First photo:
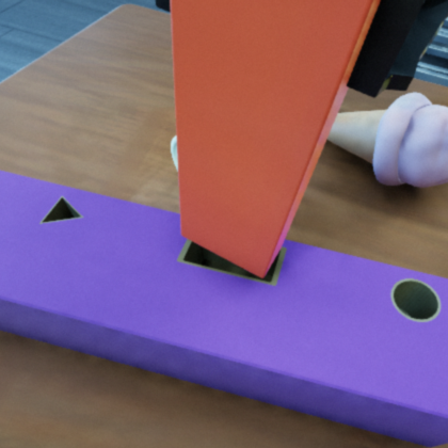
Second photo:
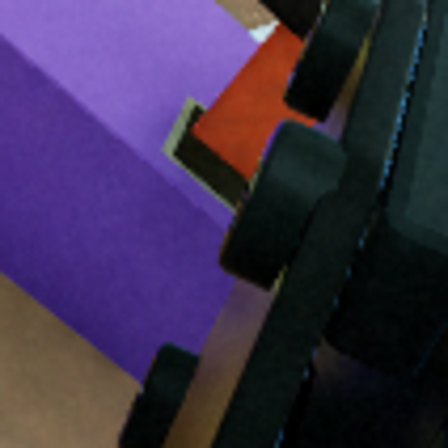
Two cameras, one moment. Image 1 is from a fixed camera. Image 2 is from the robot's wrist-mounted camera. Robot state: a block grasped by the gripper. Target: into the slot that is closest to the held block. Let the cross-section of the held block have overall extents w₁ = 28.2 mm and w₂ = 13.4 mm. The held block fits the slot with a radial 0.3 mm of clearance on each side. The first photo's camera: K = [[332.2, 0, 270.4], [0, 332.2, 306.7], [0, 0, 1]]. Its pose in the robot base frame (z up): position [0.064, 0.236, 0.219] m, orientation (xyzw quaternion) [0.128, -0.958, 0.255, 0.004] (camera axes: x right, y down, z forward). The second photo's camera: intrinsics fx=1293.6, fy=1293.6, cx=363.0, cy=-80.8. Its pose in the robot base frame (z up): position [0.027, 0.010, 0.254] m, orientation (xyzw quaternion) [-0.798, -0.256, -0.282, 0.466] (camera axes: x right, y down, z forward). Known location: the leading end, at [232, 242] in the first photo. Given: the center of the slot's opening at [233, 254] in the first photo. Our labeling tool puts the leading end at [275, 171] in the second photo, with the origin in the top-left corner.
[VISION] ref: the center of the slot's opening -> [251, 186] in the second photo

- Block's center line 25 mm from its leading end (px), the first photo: [243, 182]
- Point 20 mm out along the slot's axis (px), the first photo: [231, 208]
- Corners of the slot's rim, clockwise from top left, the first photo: [198, 228], [281, 248], [271, 282], [182, 260]
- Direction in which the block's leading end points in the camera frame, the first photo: [-0.21, 0.41, 0.89]
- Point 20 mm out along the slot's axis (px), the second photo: [337, 118]
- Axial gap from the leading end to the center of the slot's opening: 0.0054 m
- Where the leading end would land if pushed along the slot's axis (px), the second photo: [252, 188]
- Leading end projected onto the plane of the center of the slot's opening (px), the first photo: [232, 253]
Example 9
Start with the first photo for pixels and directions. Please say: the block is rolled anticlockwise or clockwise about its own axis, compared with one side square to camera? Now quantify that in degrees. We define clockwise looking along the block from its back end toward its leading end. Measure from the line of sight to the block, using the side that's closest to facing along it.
19.6° clockwise
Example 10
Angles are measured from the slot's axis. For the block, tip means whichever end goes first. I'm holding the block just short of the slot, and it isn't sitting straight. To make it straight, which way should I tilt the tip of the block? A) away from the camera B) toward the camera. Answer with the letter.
B
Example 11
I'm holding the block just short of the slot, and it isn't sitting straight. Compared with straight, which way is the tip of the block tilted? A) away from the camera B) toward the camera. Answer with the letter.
A
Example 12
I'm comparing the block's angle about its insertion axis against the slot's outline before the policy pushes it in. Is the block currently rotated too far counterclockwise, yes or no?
No.
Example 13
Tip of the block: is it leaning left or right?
Left.
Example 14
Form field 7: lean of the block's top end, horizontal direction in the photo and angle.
Right, 7.6°
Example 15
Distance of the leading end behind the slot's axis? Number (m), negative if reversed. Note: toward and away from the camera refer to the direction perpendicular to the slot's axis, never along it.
0.0004
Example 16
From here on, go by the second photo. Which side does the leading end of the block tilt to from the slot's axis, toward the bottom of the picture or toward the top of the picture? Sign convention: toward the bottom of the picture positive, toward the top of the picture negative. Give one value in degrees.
9.2
